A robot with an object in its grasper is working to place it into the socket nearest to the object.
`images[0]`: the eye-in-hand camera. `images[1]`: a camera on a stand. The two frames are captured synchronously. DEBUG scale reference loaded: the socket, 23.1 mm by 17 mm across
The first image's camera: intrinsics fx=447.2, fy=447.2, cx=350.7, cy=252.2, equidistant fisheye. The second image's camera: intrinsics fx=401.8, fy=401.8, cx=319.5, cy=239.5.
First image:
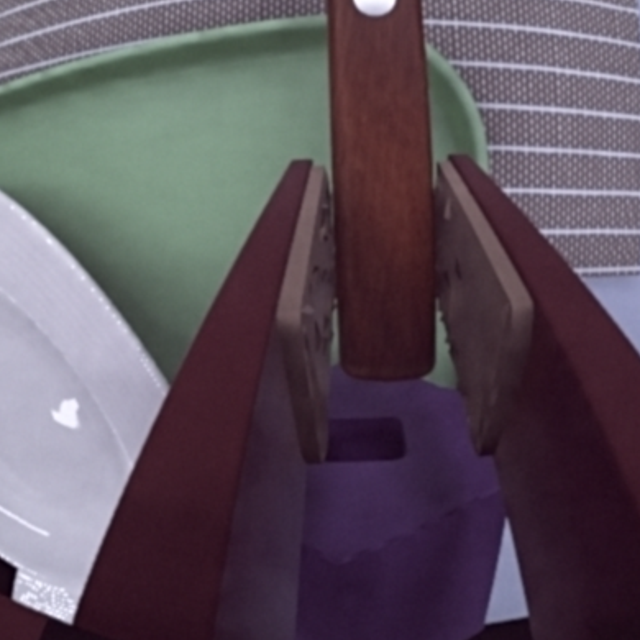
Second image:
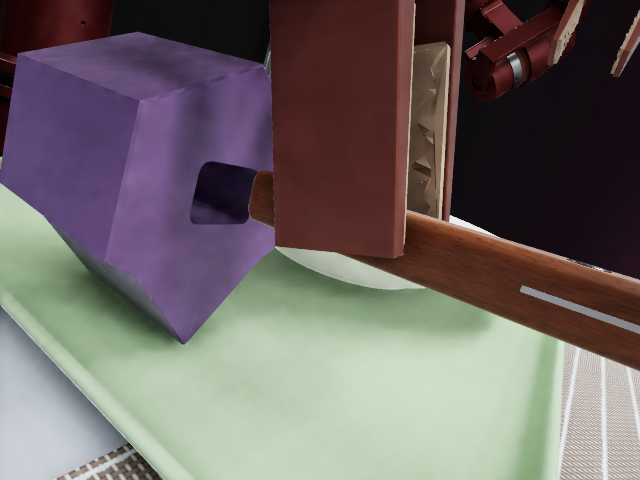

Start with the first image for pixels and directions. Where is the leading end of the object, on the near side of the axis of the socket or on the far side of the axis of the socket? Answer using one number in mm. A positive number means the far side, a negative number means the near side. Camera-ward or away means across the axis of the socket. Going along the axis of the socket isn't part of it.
-7

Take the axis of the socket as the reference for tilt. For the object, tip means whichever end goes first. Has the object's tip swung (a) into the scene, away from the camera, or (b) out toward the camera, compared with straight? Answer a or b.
a

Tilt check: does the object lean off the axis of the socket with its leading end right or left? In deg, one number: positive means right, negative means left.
-1

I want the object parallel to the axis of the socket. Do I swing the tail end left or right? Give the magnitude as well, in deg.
1° left
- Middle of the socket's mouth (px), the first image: (352, 438)
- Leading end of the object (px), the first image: (387, 371)
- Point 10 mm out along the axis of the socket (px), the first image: (349, 399)
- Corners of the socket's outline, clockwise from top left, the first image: (305, 418), (404, 416), (408, 460), (293, 462)
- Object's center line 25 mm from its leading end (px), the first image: (384, 238)
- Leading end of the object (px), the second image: (267, 194)
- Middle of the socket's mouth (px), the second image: (227, 195)
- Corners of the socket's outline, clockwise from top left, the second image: (202, 159), (262, 170), (246, 224), (185, 224)
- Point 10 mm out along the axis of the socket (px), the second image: (253, 208)
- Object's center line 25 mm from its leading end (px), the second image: (361, 227)
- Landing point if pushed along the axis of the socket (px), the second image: (211, 168)
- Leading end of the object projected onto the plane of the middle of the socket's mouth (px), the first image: (390, 455)

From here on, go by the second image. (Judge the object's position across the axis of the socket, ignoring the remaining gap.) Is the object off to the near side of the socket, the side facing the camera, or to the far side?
near

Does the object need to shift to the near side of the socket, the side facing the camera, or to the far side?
far
